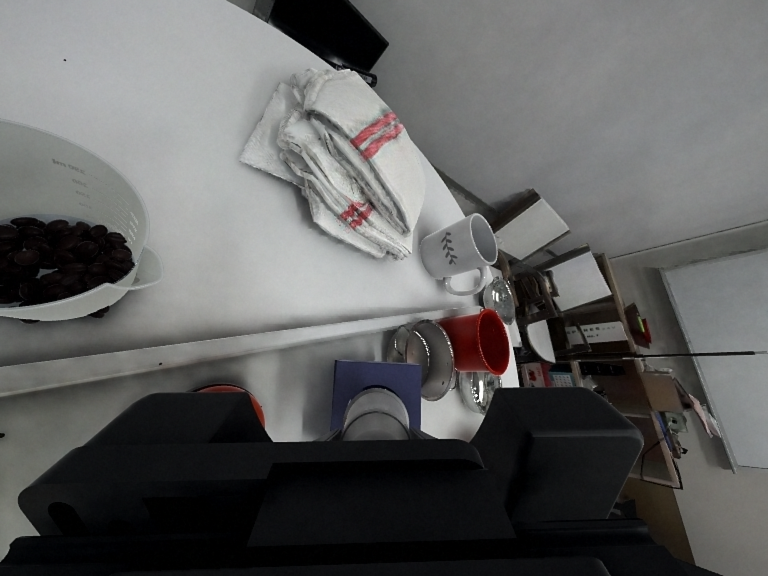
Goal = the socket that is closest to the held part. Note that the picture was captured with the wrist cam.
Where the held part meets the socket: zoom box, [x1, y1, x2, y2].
[290, 330, 450, 490]
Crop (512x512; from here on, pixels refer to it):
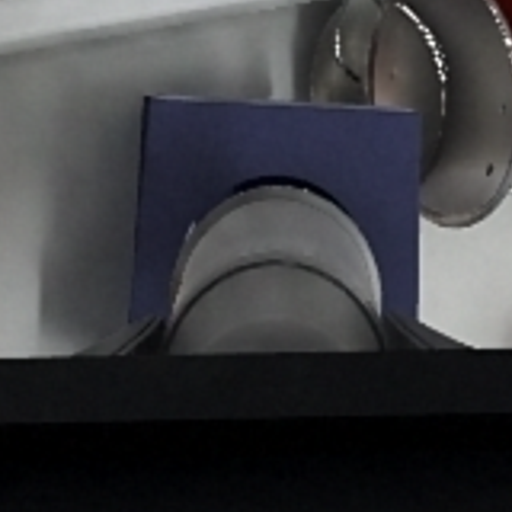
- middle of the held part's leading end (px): (275, 296)
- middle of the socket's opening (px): (274, 278)
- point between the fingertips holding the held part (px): (268, 334)
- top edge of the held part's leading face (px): (276, 184)
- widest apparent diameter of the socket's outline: 214 px
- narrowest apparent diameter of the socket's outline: 194 px
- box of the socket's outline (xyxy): [176, 175, 370, 388]
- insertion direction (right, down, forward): [-0.03, 0.25, 0.97]
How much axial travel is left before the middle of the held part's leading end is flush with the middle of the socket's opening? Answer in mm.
Unclear when looking along the axis: about 24 to 48 mm. A side view would help.
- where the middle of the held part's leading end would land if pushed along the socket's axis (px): (275, 263)
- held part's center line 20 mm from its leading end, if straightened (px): (276, 323)
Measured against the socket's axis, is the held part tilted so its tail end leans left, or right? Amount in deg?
0.5° left
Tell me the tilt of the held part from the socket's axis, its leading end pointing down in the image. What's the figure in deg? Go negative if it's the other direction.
-0.9
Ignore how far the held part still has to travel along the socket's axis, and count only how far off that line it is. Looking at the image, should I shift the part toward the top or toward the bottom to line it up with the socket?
Shift it toward the bottom of the image.
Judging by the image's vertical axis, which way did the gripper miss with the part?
Up
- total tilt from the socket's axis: 1.0°
